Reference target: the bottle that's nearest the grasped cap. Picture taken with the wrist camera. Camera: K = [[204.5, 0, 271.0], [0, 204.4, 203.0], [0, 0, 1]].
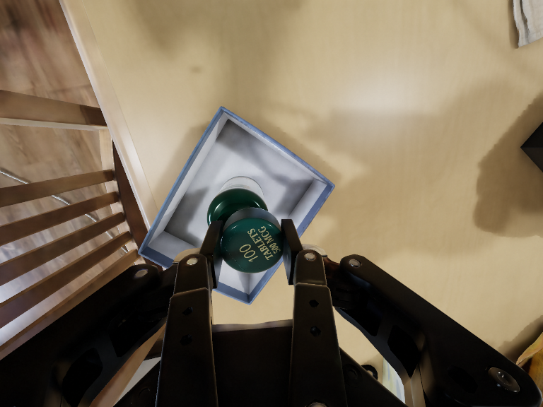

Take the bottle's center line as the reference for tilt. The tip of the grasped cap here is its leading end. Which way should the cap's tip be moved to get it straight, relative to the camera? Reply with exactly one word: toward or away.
away
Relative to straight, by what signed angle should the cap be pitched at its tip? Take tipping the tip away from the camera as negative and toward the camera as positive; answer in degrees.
-7°
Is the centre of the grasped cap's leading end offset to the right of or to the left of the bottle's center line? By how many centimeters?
Right, 1.1 cm
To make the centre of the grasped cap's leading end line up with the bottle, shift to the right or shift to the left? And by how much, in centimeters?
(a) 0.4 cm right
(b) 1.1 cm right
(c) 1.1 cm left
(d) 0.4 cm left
c
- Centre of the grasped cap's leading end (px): (252, 233)
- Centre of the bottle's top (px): (236, 231)
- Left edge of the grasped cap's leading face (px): (223, 232)
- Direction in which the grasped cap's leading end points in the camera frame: [-0.08, -0.37, 0.92]
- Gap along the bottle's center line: 0.5 cm
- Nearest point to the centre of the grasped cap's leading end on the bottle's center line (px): (236, 233)
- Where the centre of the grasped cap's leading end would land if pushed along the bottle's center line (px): (252, 231)
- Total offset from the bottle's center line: 1.1 cm
